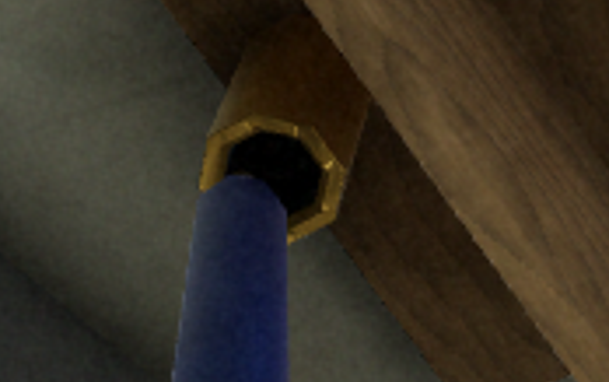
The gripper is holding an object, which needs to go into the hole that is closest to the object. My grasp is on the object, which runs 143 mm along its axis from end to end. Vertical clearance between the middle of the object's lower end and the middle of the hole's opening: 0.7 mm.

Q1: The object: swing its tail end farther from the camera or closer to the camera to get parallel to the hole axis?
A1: farther
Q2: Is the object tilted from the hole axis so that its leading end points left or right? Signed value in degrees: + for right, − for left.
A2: -5
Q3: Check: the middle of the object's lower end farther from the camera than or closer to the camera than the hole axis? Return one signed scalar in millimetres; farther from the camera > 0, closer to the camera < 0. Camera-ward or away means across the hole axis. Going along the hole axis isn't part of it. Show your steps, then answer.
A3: Leading end at (241, 181), hole at (270, 179)
Gap along the axis ≈ 0.7 mm
Pushed straight in, it lands at (243, 178)
Its miss has a component of 8.9 px farther from the camera
Scale that way ≈ 7.15 px/mm
Offset = 8.9 / 7.15 = 1.2 mm
So: 1.2
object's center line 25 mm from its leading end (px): (237, 249)
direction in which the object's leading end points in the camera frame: [0.01, -0.18, 0.98]
